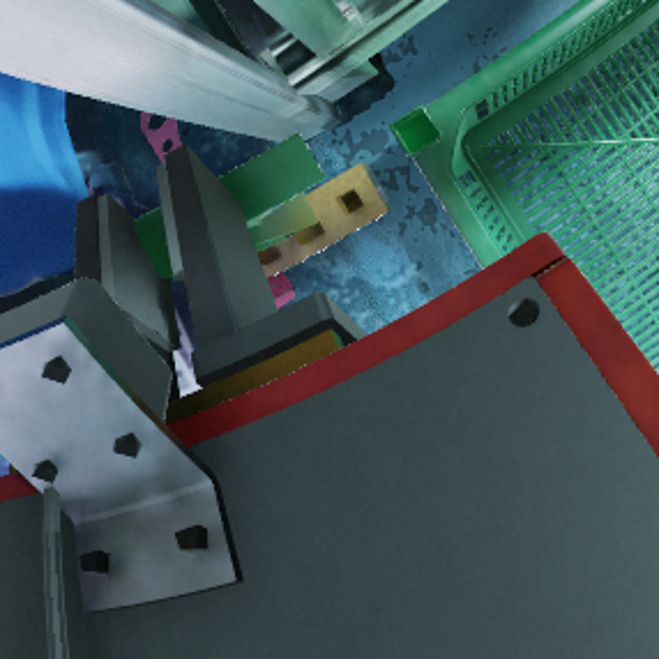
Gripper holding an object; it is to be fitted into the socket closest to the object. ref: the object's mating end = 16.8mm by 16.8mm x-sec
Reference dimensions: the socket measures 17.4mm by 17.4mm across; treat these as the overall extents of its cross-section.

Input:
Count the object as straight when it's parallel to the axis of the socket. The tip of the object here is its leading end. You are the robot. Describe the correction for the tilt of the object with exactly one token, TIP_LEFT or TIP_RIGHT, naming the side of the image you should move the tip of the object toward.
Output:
TIP_RIGHT

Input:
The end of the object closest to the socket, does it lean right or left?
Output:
It leans left.

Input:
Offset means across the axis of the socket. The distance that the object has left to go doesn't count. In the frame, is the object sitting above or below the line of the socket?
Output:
Above

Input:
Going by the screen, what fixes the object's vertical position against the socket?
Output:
Bring it lower

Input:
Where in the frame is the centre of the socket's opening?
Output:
(305, 226)

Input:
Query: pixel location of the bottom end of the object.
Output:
(297, 213)

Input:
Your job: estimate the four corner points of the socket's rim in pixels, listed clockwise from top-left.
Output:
(286, 221), (311, 207), (325, 232), (300, 246)

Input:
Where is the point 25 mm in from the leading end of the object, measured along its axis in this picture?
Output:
(289, 215)

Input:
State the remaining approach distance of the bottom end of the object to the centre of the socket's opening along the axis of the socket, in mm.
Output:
Unclear when looking along the axis: probably 15 to 55 mm. A look from the side would settle it.
